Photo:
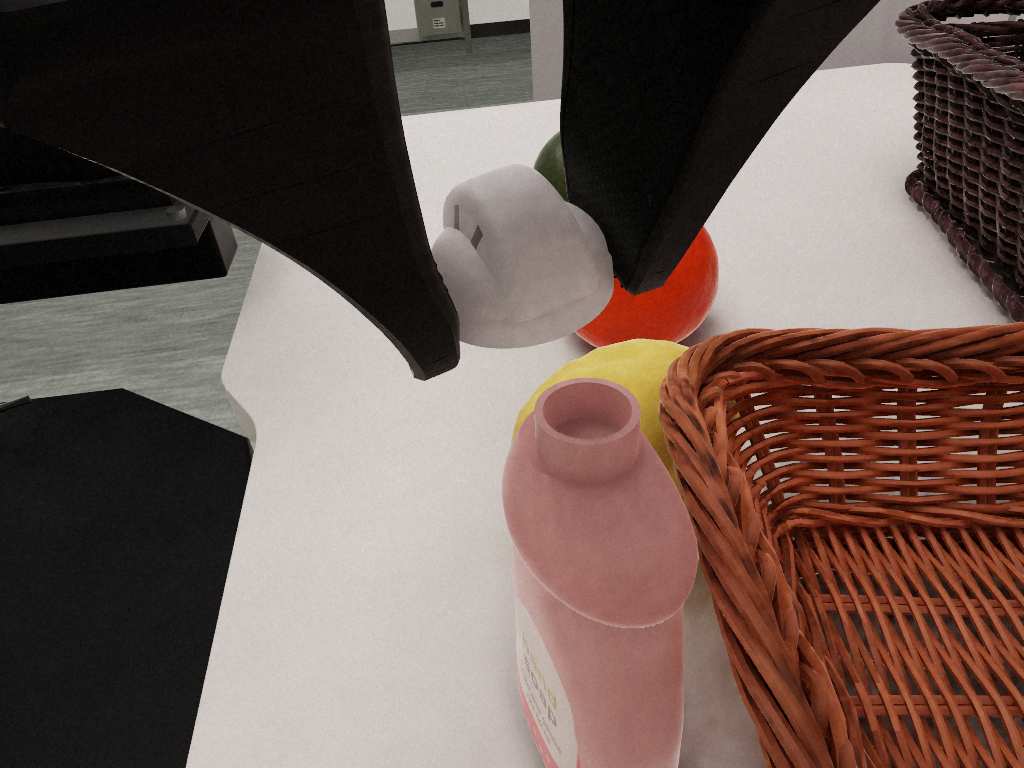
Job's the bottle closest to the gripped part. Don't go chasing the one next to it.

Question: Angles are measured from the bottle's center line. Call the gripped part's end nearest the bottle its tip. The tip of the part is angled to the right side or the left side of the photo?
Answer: It is angled to the right side.
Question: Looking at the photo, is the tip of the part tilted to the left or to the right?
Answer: To the right.
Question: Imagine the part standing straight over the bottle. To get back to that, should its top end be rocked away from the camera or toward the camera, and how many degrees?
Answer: Away from the camera, 4.1 degrees.
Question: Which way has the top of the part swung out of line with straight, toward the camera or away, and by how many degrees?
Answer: Toward the camera, 4.1°
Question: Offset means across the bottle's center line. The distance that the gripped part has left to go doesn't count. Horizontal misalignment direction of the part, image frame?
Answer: left
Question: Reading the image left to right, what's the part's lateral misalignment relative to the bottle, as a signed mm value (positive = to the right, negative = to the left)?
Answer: -10.1 mm
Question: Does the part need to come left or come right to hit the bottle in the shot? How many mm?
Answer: Right, 10.1 mm
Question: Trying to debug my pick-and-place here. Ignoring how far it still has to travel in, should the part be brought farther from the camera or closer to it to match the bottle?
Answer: Farther
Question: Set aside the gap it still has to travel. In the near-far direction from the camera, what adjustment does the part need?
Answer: Move it farther from the camera.
